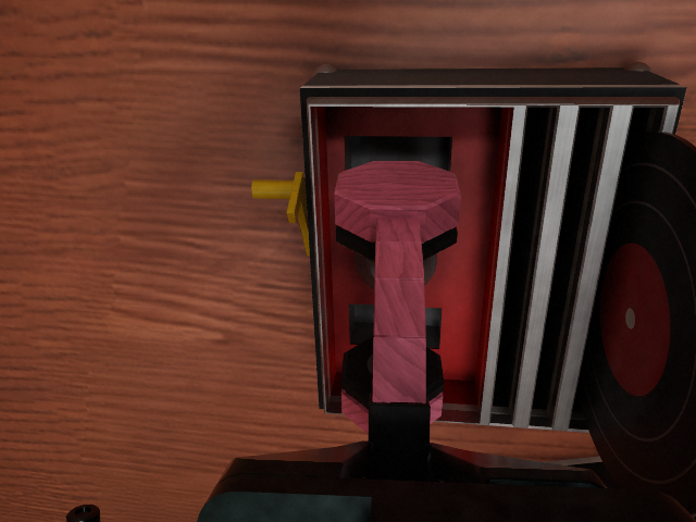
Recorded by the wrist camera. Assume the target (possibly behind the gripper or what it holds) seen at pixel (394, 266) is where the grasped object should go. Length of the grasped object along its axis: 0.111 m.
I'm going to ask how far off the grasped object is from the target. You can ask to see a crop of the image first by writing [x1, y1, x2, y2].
[250, 70, 600, 420]
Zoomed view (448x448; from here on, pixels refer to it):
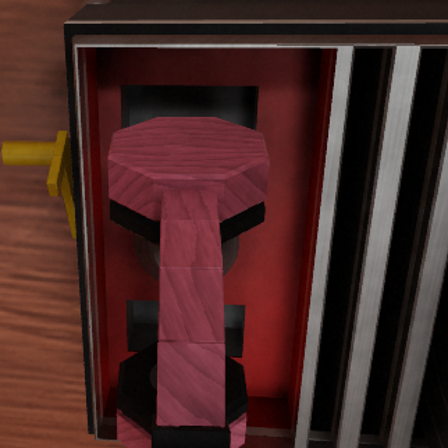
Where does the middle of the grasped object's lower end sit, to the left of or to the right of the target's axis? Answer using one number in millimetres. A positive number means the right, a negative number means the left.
-0.1
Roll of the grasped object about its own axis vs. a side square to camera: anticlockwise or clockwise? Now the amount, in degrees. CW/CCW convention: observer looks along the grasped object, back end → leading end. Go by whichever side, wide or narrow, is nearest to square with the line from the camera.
Clockwise, 2.2°
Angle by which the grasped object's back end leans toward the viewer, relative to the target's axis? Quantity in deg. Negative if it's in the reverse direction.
-3.3
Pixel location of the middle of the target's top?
(184, 252)
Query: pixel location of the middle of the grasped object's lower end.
(182, 264)
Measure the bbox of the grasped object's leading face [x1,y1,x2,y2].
[152, 115, 221, 383]
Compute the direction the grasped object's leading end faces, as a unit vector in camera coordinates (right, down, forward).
[0.06, -0.51, 0.86]
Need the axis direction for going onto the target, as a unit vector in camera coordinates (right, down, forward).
[0.13, -0.45, 0.89]
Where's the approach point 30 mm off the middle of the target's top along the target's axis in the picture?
(179, 295)
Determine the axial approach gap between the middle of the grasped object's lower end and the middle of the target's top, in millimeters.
5.6 mm
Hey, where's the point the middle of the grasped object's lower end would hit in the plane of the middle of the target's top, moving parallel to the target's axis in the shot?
(183, 256)
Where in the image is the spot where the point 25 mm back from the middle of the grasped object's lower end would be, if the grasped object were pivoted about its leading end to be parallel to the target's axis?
(178, 301)
